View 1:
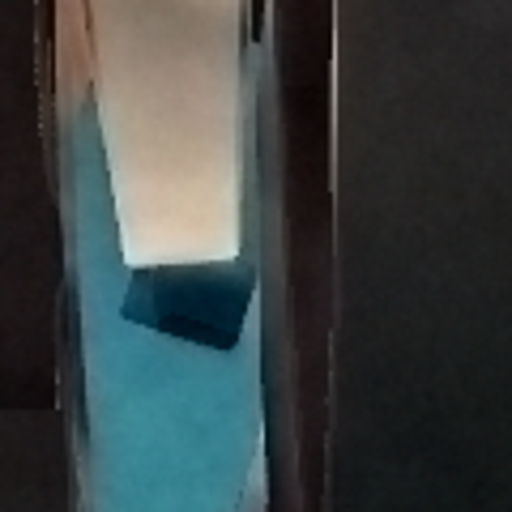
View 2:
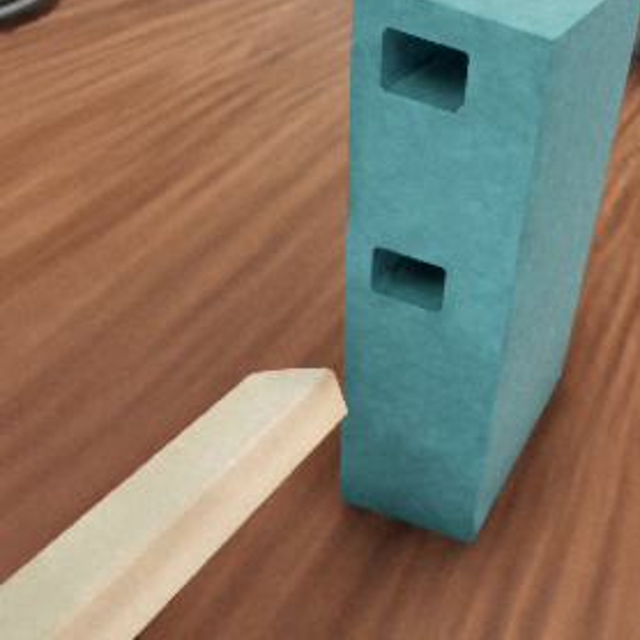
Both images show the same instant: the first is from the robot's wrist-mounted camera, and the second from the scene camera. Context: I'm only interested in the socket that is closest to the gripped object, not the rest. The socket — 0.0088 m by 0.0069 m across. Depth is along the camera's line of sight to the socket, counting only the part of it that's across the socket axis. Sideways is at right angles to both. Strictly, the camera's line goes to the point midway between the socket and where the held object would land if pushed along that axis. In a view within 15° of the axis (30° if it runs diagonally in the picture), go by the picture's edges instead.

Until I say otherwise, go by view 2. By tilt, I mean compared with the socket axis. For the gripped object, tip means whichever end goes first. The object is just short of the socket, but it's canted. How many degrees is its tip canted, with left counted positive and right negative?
-3°

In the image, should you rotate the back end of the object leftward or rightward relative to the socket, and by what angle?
Rightward, 3°

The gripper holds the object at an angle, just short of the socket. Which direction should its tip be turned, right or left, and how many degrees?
Left, 3 degrees

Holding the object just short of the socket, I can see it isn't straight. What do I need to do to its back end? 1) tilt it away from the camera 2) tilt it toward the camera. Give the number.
1

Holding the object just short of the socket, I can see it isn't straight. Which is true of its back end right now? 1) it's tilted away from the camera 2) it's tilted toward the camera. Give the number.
2

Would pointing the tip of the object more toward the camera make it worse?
No

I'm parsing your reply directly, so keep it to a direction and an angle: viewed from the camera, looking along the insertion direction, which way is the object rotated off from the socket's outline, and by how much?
counterclockwise 20°

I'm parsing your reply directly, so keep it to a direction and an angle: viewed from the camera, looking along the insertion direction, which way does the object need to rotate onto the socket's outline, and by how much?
clockwise 20°
